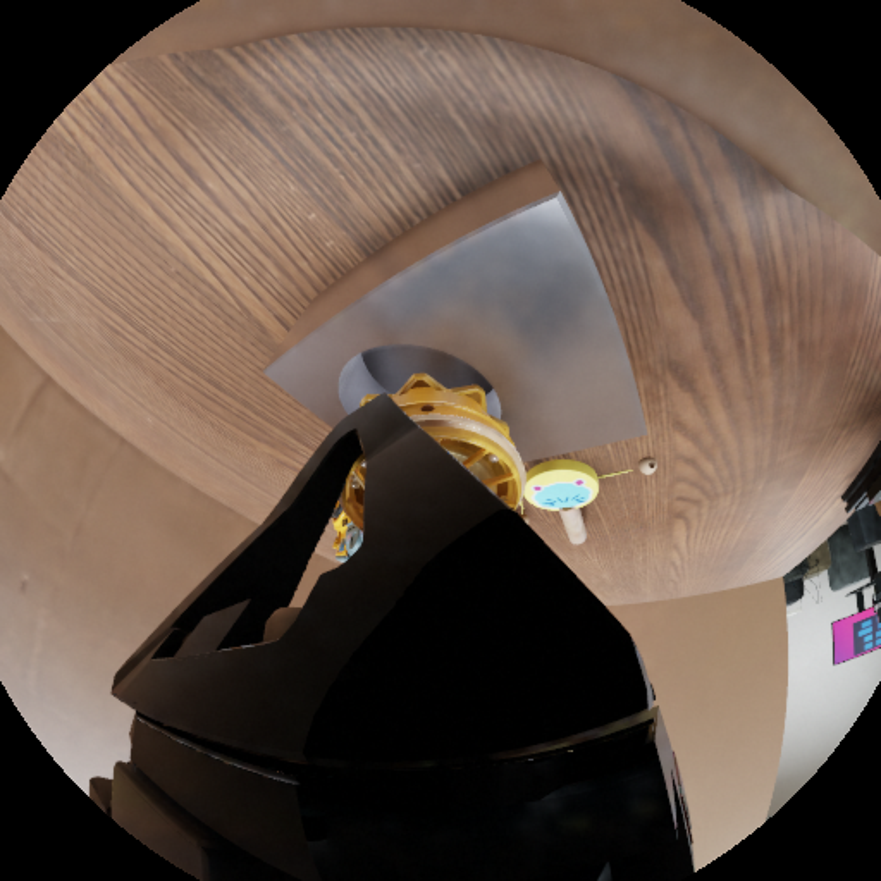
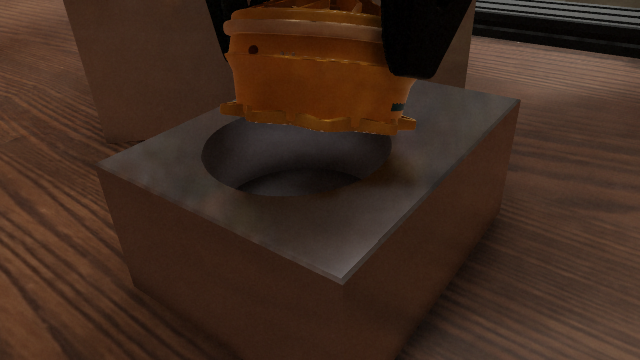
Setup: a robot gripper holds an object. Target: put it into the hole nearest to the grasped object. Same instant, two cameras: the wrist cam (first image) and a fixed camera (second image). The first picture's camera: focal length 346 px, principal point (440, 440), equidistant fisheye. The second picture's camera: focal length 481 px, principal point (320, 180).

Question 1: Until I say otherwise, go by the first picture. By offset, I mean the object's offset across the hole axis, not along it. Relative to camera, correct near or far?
Near
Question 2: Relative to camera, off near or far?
Far
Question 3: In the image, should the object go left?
Yes
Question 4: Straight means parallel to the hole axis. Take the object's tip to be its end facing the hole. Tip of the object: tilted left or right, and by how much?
Left by 9°
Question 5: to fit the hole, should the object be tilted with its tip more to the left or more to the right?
right
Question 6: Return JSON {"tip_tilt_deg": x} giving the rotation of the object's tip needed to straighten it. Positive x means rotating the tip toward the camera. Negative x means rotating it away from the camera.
{"tip_tilt_deg": 17}
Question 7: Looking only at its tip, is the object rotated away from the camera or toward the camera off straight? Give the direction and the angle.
Away from the camera, 17°
